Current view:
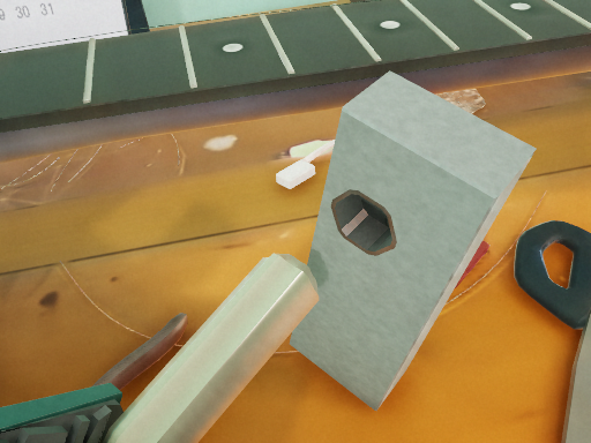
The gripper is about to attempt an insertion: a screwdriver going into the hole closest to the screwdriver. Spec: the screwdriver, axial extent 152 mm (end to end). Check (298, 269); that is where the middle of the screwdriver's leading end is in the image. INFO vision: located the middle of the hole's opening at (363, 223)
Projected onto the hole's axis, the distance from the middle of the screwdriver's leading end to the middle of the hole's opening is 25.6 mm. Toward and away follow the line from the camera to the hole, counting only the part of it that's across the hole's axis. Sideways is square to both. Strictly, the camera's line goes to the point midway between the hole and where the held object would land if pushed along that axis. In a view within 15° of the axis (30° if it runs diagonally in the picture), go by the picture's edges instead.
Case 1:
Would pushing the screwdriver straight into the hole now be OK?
No. Tilt the screwdriver's tail end 5° toward the top of the picture and 9° to the near side, pivoting on its leading end. Move the screwdriver 3.1 mm toward the bottom of the picture and 3.5 mm to the far side. Then slide it straight in.
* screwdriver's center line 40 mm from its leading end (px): (176, 412)
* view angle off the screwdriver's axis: 67°
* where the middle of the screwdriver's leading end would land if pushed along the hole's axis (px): (360, 209)
